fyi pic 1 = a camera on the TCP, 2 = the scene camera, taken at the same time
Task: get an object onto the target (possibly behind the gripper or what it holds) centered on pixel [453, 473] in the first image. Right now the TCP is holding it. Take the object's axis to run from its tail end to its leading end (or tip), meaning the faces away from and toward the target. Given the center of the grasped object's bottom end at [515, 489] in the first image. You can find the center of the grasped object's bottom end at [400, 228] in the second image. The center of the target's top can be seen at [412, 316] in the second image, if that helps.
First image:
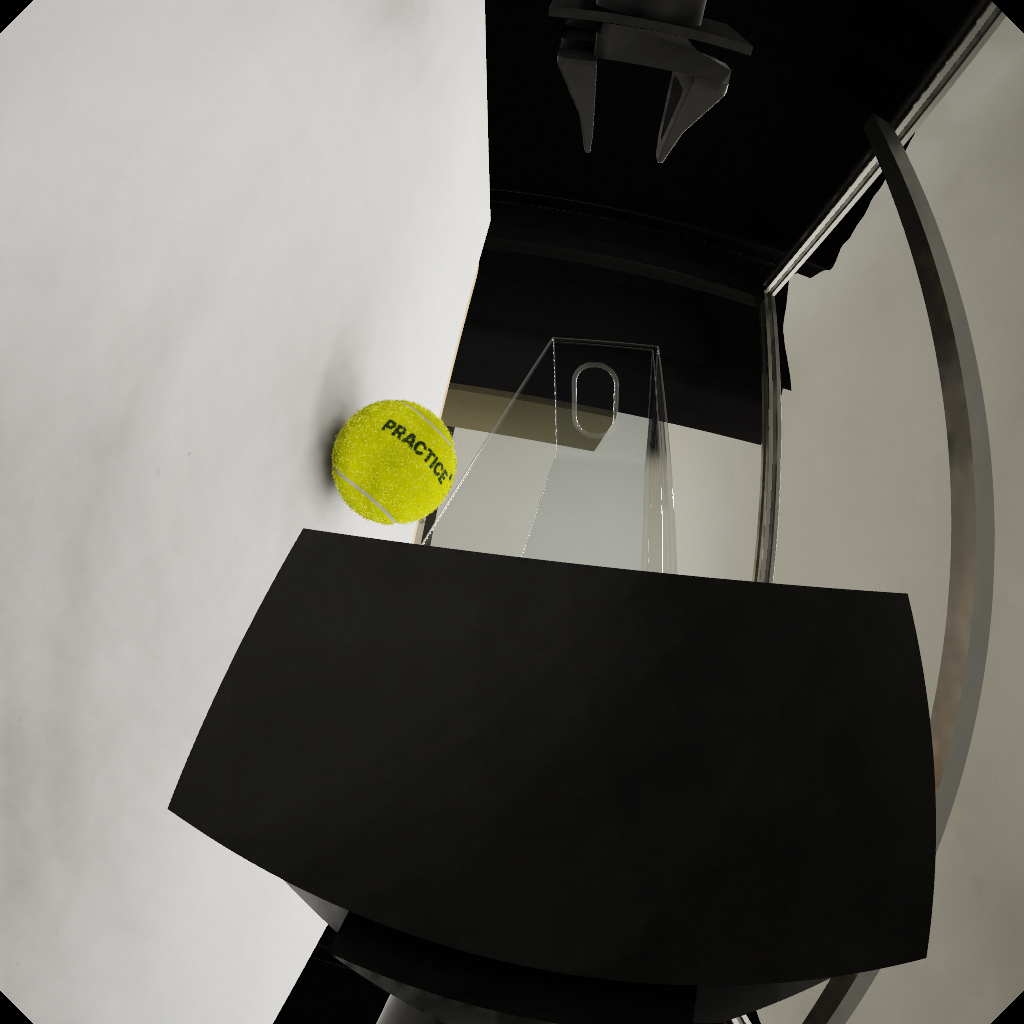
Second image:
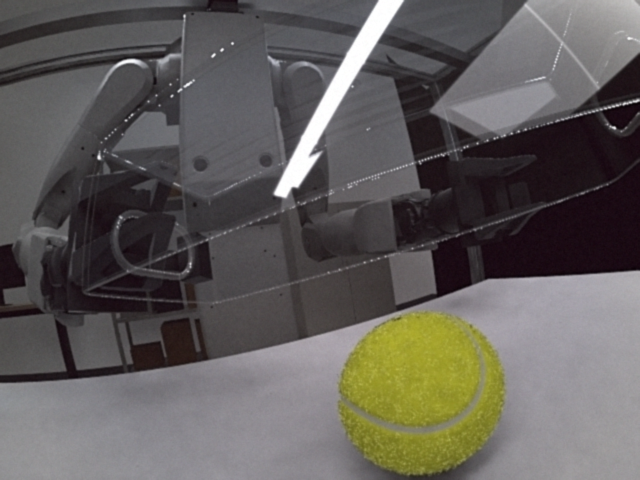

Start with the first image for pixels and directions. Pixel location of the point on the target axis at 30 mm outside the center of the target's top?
[510, 483]
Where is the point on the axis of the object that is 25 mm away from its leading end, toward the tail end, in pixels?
[562, 492]
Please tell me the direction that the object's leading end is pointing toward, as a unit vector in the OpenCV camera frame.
[-0.97, -0.09, 0.23]
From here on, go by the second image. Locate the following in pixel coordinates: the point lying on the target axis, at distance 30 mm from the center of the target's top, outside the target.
[401, 237]
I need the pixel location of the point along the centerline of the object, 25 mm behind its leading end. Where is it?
[381, 167]
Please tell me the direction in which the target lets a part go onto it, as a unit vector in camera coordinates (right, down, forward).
[0.16, 0.99, -0.05]
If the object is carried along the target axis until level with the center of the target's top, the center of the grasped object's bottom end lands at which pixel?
[413, 319]
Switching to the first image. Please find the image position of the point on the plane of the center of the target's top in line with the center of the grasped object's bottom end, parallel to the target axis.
[453, 478]
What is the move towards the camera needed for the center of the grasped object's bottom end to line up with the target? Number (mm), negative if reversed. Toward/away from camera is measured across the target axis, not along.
2.2
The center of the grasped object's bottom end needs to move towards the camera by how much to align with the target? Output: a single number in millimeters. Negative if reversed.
2.2
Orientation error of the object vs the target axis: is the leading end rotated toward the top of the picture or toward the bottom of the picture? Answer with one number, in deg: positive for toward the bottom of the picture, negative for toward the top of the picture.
6
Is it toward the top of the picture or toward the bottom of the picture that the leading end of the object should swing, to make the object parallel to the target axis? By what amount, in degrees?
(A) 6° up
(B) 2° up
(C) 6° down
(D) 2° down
A
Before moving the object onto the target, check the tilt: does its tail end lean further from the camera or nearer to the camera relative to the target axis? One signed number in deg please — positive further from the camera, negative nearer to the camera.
-13
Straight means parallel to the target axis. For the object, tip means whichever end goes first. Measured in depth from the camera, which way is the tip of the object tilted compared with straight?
Away from the camera
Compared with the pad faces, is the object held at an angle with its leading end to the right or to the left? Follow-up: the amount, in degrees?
89° left
